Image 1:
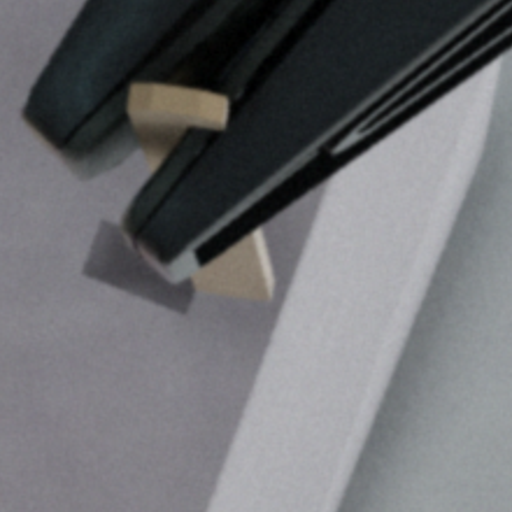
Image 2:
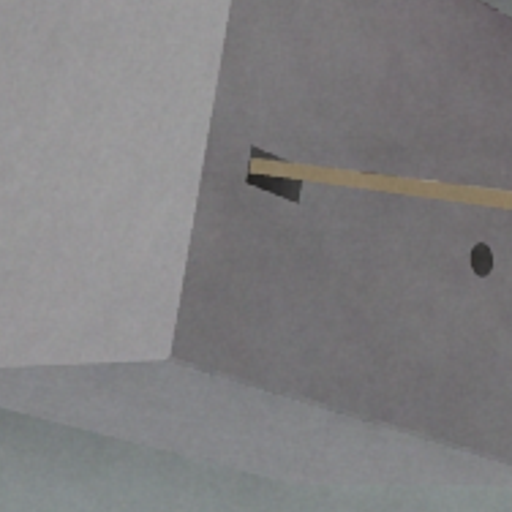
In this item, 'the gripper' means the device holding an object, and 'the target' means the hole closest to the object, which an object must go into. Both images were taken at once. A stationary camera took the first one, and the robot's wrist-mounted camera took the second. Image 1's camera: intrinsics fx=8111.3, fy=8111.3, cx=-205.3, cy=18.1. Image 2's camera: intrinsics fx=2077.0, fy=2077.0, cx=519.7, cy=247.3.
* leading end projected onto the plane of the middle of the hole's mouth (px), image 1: (252, 280)

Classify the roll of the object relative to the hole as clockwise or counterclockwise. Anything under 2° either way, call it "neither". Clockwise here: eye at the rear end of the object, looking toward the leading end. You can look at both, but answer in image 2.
counterclockwise

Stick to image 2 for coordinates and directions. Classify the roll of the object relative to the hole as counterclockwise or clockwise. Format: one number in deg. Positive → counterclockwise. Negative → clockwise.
13
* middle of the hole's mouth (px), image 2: (275, 175)
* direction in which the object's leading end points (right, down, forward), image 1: [0.08, 0.12, 0.99]

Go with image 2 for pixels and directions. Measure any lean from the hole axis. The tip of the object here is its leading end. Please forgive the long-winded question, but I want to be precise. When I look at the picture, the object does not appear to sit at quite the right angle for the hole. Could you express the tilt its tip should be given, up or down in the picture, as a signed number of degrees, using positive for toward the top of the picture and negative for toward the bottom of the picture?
-9°

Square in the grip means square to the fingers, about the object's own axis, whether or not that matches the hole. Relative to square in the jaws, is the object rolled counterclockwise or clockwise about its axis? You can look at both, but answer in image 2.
counterclockwise

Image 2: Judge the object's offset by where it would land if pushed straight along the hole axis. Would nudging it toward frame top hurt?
Yes

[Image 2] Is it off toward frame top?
Yes
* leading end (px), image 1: (235, 286)
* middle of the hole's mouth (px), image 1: (143, 266)
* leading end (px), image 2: (262, 166)
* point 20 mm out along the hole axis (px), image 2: (427, 156)
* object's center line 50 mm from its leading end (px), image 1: (211, 212)

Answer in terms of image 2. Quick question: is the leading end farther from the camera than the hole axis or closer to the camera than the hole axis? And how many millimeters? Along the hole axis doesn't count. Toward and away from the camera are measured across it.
closer, 7 mm

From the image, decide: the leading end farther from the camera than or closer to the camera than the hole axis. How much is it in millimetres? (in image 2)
closer, 7 mm
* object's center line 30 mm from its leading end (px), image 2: (470, 194)
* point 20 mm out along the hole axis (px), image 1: (76, 289)
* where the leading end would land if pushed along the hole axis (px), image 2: (221, 171)

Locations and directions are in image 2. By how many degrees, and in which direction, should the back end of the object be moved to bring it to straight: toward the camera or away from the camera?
10°, away from the camera

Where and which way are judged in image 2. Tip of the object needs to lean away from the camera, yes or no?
No
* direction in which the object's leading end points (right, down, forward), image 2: [-0.66, -0.11, 0.74]
